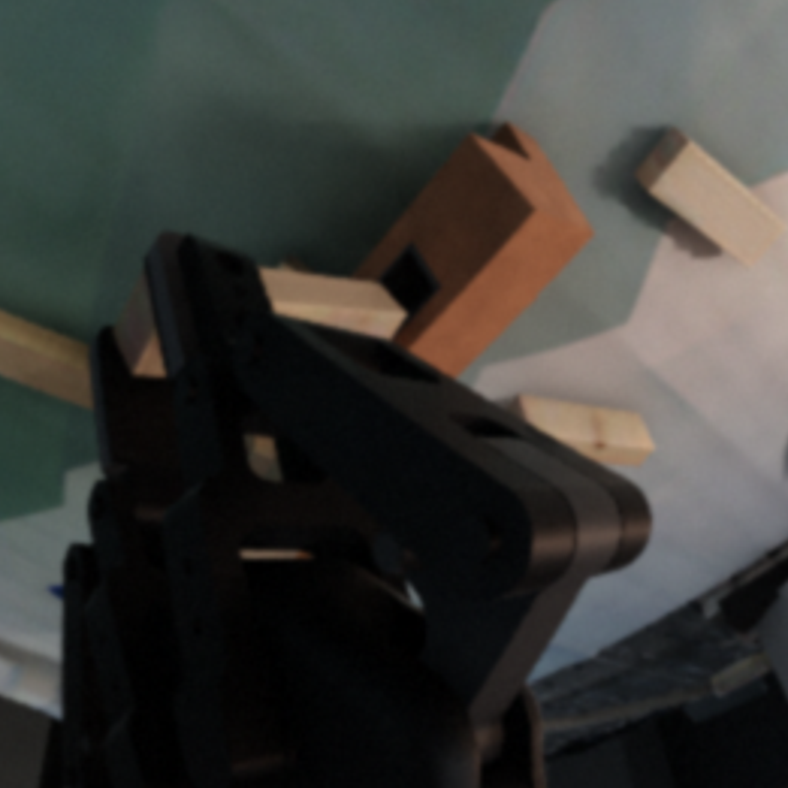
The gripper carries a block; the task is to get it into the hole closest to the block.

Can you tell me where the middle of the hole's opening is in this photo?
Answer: (393, 299)
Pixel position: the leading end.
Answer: (371, 331)
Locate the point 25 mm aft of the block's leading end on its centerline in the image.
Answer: (307, 327)
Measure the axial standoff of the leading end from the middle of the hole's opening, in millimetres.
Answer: 4.2
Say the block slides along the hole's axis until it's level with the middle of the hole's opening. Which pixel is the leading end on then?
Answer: (381, 332)
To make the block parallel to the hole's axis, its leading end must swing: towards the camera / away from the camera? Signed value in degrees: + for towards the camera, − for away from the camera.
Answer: 4
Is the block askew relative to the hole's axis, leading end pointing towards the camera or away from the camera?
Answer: away
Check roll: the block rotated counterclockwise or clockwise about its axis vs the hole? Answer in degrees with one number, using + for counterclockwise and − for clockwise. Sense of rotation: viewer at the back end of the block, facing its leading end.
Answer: 9
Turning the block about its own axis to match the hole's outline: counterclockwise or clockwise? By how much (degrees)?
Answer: 9° clockwise
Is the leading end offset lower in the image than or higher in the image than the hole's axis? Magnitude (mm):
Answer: 9.9 mm lower
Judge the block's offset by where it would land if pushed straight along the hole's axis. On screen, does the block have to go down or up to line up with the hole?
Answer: Up
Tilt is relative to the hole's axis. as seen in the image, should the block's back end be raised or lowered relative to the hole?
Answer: it should be raised.
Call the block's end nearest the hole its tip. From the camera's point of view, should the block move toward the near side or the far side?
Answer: Toward the near side.
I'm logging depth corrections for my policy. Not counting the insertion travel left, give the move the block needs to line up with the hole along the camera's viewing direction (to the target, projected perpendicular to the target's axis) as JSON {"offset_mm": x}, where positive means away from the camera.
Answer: {"offset_mm": -2.8}
